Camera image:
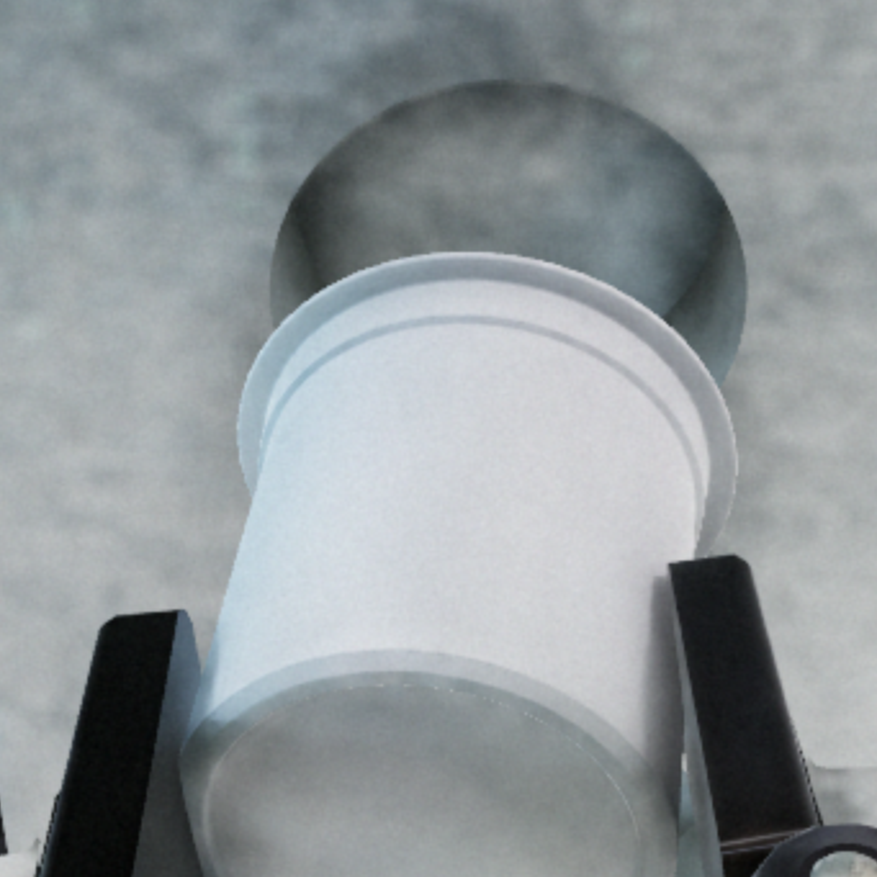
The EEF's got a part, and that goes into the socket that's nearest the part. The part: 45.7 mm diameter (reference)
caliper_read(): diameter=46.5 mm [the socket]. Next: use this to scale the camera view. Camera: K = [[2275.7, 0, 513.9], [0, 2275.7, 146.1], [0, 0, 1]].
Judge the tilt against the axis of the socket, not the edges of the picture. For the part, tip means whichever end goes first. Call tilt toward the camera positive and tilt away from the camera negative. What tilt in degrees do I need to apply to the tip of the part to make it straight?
-8°

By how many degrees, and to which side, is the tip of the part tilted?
6° to the right

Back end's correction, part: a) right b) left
a

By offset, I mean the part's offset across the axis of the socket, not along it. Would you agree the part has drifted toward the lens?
No

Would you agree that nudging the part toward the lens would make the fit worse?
No

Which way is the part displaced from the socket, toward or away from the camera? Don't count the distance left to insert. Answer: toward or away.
away

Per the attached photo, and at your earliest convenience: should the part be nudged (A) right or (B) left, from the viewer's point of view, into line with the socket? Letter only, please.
A

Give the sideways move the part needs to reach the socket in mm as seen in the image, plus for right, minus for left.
+1.9 mm
